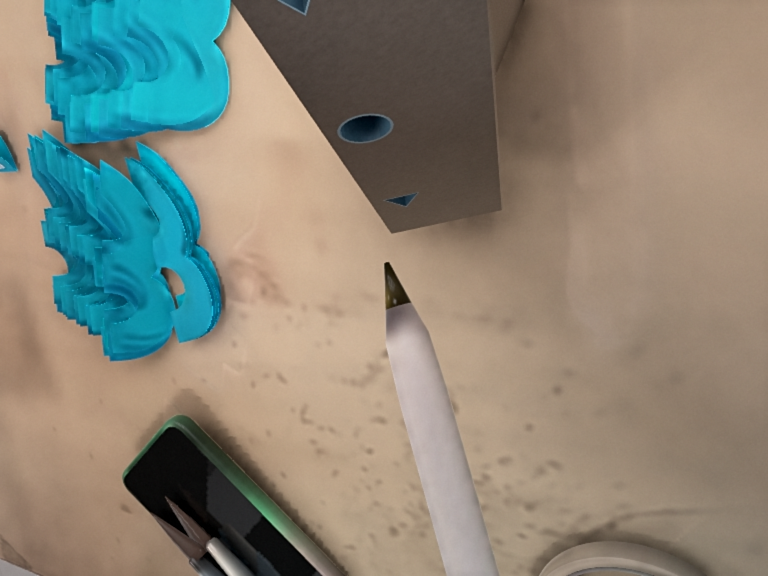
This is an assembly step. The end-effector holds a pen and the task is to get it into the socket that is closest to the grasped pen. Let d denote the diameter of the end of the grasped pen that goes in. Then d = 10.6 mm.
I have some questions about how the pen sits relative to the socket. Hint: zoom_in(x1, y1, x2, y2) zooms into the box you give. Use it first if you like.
zoom_in(110, 20, 540, 450)
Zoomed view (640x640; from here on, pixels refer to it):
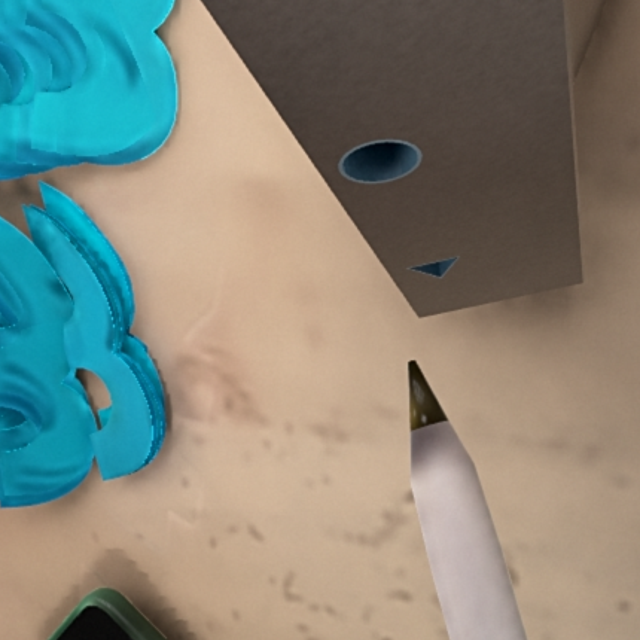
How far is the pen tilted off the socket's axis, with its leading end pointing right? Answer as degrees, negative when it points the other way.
-6
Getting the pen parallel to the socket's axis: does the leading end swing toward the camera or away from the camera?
away
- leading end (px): (411, 360)
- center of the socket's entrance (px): (380, 162)
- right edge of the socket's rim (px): (418, 156)
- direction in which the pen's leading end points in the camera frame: [-0.27, -0.96, 0.08]
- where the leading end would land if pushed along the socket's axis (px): (380, 167)
